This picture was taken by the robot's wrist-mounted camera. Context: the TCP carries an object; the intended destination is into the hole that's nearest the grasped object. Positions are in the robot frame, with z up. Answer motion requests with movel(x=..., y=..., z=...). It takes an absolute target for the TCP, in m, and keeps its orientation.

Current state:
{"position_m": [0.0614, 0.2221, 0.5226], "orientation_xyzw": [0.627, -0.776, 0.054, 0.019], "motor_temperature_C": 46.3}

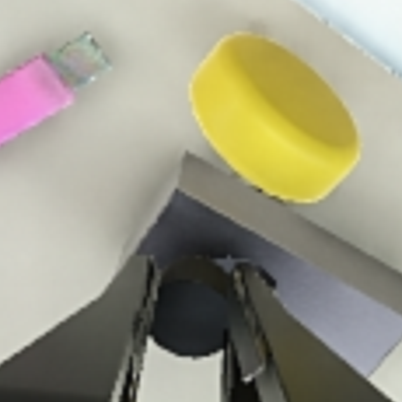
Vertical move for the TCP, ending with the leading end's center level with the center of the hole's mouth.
movel(x=0.0614, y=0.2221, z=0.5198)
